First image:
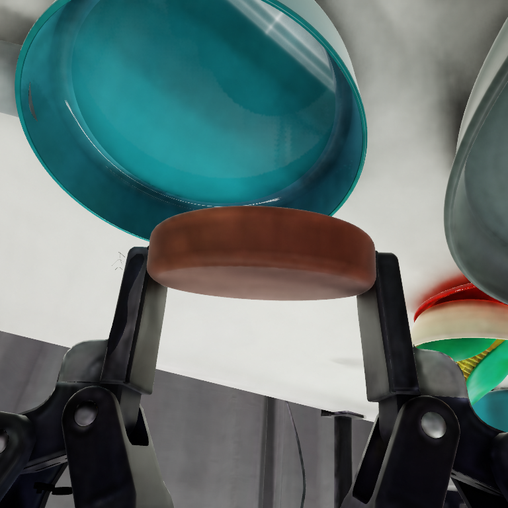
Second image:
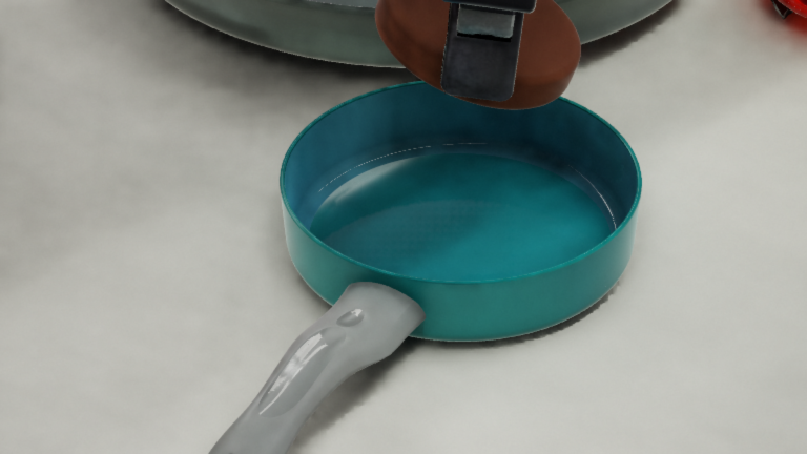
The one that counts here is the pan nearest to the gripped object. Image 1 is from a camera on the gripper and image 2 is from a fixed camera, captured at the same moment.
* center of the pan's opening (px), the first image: (196,163)
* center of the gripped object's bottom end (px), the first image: (263,242)
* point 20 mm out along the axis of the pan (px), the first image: (187,208)
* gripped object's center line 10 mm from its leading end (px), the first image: (262,275)
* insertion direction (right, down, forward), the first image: [0.06, -0.84, 0.55]
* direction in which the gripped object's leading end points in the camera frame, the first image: [0.05, -0.97, 0.24]
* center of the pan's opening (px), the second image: (460,175)
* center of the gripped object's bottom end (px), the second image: (471,48)
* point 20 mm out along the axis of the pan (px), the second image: (461,121)
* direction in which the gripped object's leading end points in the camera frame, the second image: [-0.33, 0.75, 0.58]
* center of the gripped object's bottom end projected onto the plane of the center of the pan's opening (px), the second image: (469,132)
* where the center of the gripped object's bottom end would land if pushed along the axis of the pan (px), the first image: (267,167)

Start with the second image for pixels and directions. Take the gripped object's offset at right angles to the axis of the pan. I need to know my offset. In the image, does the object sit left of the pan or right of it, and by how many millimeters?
Right of it, 2.8 mm

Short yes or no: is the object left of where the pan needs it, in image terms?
No

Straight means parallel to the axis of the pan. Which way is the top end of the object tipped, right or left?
It's tipped right.

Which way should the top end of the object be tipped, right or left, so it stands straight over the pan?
It should be tipped left.

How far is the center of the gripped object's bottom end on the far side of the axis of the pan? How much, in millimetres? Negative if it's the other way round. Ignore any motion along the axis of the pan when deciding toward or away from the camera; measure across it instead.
+24.4

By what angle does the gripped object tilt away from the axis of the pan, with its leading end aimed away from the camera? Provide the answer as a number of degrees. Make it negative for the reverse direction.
+1

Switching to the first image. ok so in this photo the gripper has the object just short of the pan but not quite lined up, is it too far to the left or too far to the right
too far to the right

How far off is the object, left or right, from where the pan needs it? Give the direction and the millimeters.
24.4 mm right

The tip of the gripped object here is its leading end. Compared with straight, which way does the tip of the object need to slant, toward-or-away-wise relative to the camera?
Away from the camera

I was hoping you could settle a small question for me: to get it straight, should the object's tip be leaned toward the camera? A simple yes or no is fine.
No
